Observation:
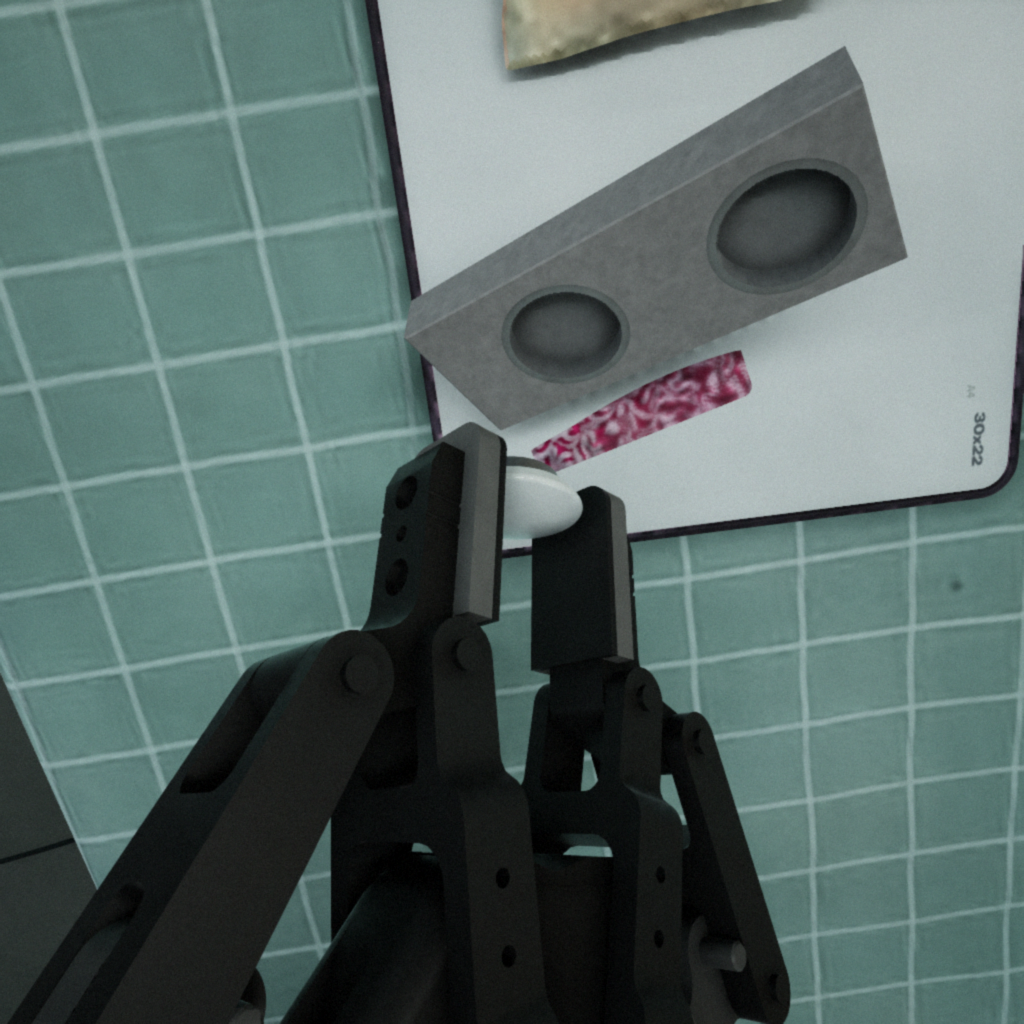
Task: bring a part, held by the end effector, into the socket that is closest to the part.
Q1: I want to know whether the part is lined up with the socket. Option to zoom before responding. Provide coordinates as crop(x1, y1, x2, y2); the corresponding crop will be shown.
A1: crop(280, 200, 760, 680)
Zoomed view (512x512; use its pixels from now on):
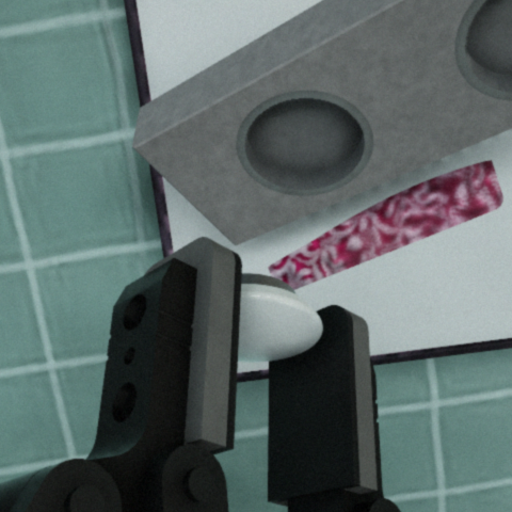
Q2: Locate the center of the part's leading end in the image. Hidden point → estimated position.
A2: (248, 297)
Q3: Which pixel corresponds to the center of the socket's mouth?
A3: (304, 147)
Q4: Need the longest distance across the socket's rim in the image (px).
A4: 119
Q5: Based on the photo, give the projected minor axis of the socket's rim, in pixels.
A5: 91
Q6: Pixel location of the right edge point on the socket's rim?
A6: (364, 148)
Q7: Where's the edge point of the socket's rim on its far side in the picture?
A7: (301, 189)
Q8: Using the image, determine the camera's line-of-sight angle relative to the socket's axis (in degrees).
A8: 42
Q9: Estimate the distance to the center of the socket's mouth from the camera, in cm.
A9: 19.3 cm
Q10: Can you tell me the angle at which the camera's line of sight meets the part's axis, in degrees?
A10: 61
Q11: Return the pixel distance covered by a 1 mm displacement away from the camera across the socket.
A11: 3.0
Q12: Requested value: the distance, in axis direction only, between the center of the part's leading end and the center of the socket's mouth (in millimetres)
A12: 56.1
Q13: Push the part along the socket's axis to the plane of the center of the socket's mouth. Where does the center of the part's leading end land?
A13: (259, 112)
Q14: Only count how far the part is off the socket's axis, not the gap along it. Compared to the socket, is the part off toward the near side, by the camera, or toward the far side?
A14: Toward the near side, 10.8 mm.
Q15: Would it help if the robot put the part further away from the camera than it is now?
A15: Yes
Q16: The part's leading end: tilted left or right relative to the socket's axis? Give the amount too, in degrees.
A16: 1° left
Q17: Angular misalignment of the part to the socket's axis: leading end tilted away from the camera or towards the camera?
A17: towards
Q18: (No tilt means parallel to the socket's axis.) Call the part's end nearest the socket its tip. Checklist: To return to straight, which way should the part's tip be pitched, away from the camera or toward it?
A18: The tip should be pitched 8° away from the camera.
